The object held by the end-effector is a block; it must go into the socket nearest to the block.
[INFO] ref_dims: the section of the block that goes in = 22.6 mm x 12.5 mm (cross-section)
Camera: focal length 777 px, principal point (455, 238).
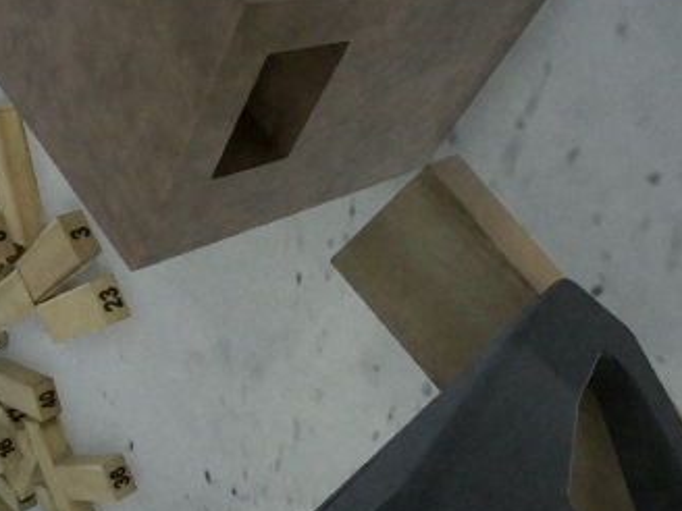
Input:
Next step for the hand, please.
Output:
Swing the block's back end 9.1° closer to the camera, pivoting on its leading end. Turn it 17.0° counterclockwise, as seen from its back end. Move the block 4 mm left and 14 mm closer to the camera. Then push it straight in.
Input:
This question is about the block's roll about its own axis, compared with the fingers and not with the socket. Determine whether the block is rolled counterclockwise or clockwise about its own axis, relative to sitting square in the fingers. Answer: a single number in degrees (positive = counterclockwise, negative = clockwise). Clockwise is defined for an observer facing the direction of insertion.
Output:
-5.8
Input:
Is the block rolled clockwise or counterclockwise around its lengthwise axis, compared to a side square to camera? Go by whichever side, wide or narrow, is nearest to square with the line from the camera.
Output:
counterclockwise
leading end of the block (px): (393, 205)
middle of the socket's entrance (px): (278, 112)
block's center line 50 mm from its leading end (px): (612, 460)
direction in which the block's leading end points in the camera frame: [-0.65, -0.76, 0.05]
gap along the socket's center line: 16 mm
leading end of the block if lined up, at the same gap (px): (350, 200)
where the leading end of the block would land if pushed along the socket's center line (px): (328, 127)
